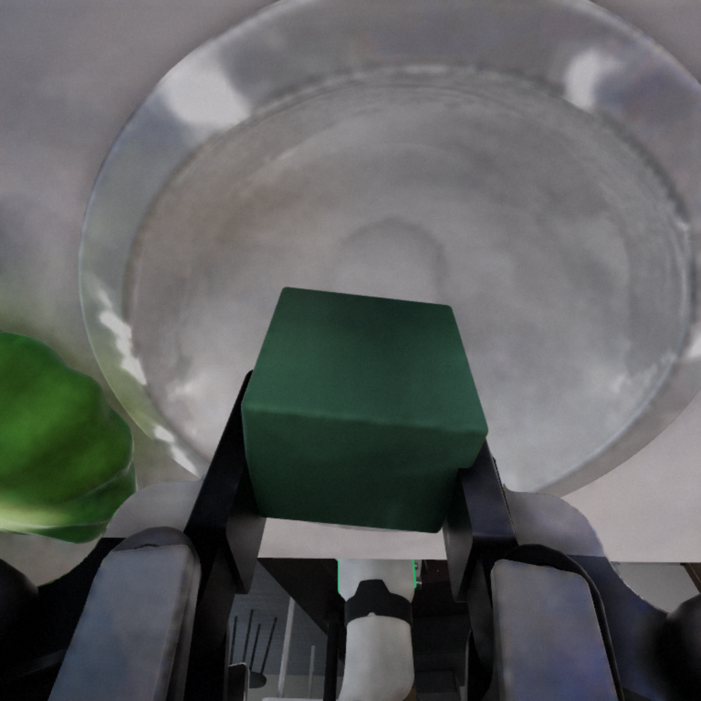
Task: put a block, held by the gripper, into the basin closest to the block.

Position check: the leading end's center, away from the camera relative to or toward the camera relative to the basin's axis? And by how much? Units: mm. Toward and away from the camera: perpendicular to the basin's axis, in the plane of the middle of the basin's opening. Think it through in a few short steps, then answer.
Leading end at (359, 350), basin at (395, 384)
Gap along the axis ≈ 5.9 mm
Pushed straight in, it lands at (359, 335)
Its miss has a component of 49.5 px toward the camera
Scale that way ≈ 2.9 px/mm
Offset = 49.5 / 2.9 = 17.1 mm
=> 17.1 mm toward

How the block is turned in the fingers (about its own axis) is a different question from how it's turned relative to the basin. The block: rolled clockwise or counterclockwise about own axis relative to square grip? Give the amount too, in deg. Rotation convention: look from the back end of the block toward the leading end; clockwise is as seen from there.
7° clockwise

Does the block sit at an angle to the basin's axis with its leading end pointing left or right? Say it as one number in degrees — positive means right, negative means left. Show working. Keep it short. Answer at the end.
Leading end at (359, 350)
30 mm back along its center line: (355, 452)
If it were straight, that would be at (356, 453)
The difference has a component of 0.9 px left
At about 5.53 px/mm, that's 0.9 / 5.53 = 0.2 mm
Its back end leans asin(0.2 / 30) = 0° that way
=> 0

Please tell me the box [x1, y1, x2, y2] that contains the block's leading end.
[282, 284, 452, 403]

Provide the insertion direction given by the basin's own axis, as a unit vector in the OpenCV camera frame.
[0.03, -0.62, 0.78]
